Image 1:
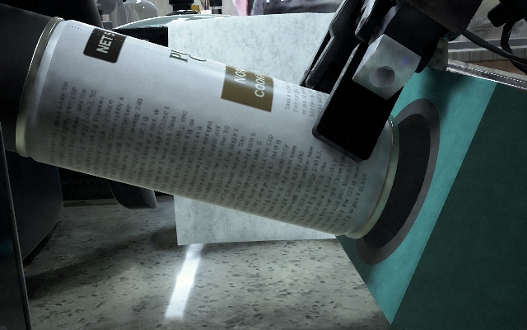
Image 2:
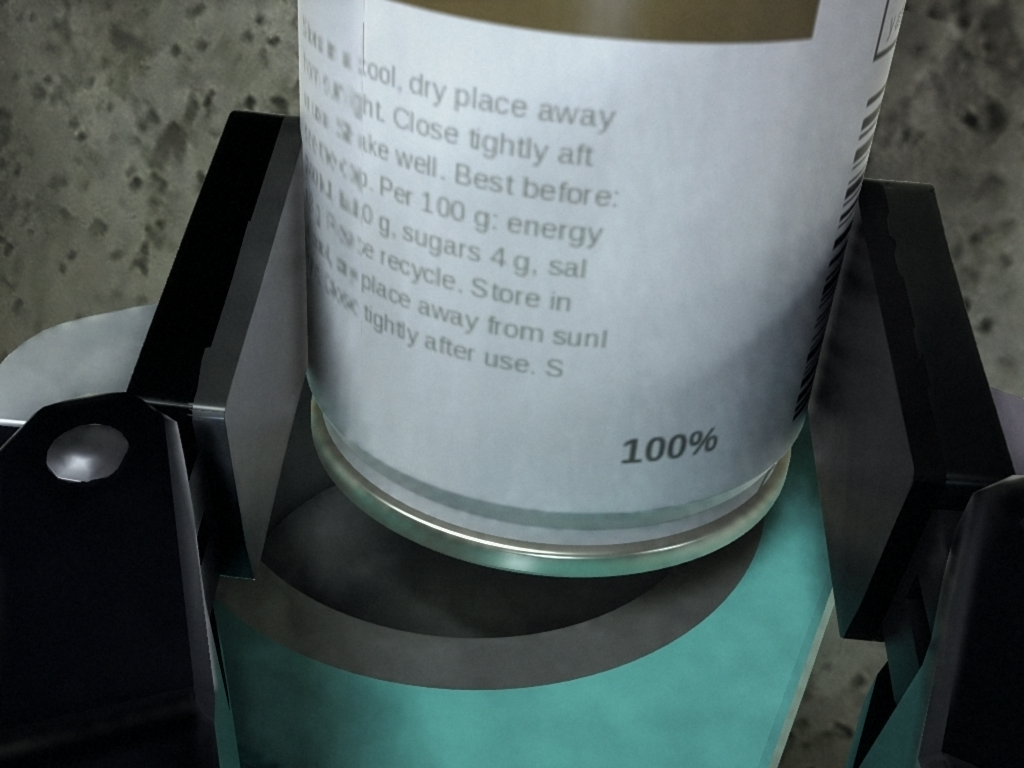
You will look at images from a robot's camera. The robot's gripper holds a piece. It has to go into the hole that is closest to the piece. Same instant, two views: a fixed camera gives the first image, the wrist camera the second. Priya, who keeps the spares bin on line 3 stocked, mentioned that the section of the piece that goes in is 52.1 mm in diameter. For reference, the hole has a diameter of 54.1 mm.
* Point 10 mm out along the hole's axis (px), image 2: x=472, y=383
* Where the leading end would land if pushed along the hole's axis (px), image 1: x=384, y=180
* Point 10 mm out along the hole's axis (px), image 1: x=369, y=172
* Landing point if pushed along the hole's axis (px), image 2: x=545, y=467

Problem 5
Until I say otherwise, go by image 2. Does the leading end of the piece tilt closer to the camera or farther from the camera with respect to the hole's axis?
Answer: Closer

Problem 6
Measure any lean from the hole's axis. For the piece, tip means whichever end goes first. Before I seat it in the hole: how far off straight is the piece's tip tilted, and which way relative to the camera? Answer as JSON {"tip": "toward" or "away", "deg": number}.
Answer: {"tip": "toward", "deg": 4}
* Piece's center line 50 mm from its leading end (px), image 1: x=249, y=143

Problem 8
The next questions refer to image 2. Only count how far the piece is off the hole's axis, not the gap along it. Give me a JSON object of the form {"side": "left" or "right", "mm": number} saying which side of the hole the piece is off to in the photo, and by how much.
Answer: {"side": "right", "mm": 9}
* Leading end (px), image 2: x=549, y=423
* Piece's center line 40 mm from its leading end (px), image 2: x=589, y=57
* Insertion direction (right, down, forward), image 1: [0.93, 0.32, 0.17]
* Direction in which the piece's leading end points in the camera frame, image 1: [0.95, 0.25, 0.18]
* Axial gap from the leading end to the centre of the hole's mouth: 6 mm
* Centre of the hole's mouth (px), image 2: x=468, y=455
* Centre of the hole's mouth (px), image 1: x=392, y=180

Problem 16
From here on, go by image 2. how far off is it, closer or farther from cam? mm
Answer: closer, 1 mm
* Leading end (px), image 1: x=370, y=175

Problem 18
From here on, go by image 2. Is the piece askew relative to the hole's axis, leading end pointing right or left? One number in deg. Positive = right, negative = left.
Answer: 0

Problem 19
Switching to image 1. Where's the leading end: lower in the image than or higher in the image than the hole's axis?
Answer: Lower
